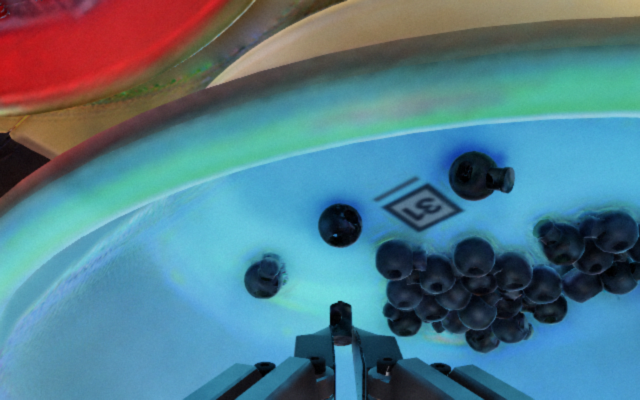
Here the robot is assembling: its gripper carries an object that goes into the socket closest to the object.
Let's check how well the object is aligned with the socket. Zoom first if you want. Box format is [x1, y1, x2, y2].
[250, 220, 400, 370]
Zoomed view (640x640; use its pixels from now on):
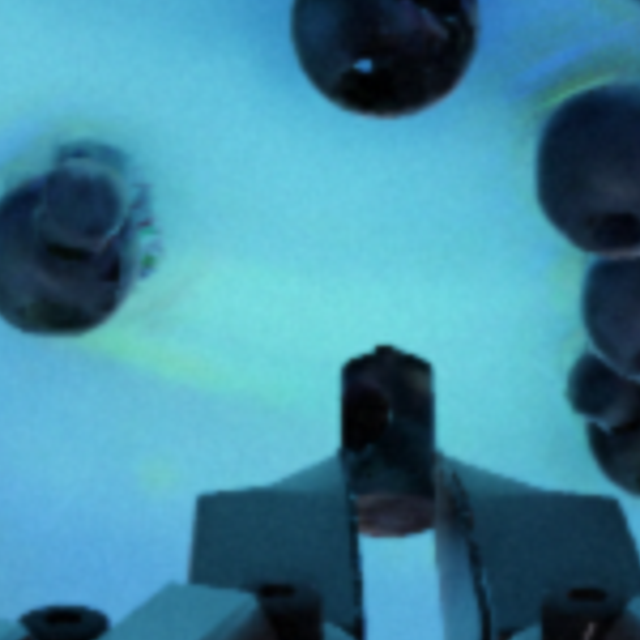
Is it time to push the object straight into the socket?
Yes. It's lined up and straight, so guide it straight in.
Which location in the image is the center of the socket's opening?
(385, 85)
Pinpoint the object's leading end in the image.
(386, 350)
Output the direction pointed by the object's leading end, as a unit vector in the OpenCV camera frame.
[0.00, -0.80, 0.59]
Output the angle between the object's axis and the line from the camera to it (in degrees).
62.8 degrees
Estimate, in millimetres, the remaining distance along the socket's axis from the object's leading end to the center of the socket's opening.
27.6 mm
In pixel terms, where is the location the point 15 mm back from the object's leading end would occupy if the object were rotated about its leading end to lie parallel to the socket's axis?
(388, 511)
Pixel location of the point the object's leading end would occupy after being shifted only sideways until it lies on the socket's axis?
(389, 350)
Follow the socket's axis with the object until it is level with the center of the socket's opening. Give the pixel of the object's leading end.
(382, 86)
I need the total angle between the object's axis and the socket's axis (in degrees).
0.6 degrees
